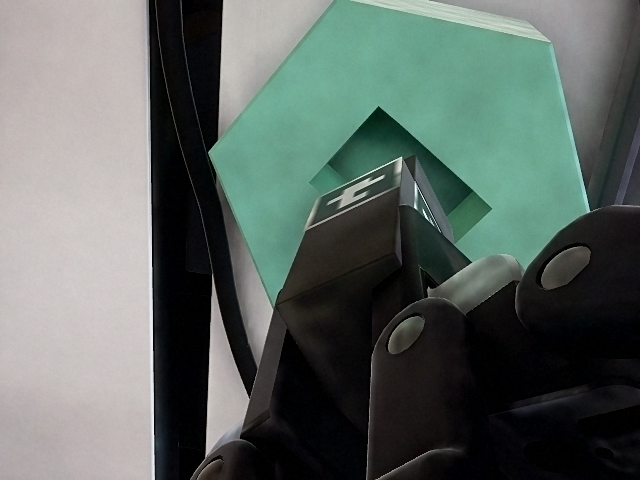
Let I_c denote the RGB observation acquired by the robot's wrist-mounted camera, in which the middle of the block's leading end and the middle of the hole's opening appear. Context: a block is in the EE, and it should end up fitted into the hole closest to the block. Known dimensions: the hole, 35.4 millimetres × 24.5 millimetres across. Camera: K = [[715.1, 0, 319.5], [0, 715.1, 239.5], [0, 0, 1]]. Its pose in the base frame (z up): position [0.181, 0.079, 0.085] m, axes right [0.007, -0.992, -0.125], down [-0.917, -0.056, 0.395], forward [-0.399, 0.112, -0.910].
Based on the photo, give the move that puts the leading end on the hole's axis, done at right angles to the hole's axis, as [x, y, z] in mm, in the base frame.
[2.5, -0.8, 0.0]
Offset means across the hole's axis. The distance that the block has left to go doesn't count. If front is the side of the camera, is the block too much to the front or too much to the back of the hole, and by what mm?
Too much to the back, 2.6 mm.
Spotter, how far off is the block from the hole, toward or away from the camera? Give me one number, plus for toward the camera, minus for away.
-2.6 mm
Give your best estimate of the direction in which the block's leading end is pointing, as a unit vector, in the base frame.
[-0.03, 0.00, -1.00]
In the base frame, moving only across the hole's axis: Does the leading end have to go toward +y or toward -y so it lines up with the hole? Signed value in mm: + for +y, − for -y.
-0.8
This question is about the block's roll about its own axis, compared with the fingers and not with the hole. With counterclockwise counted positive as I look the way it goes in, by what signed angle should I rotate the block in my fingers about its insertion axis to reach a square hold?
14.3°
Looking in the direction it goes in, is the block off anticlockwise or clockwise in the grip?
clockwise
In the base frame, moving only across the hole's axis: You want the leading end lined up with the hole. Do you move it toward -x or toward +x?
+x
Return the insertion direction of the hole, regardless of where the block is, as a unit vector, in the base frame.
[0.00, 0.00, -1.00]
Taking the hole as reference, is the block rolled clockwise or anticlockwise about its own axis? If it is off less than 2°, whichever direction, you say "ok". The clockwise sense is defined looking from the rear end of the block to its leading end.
clockwise
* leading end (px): [395, 210]
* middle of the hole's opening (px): [399, 195]
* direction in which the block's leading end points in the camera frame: [0.13, -0.37, 0.92]
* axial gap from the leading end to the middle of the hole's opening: 2.9 mm
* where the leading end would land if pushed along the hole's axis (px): [395, 205]
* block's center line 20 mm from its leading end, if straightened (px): [392, 245]
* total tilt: 1.5°
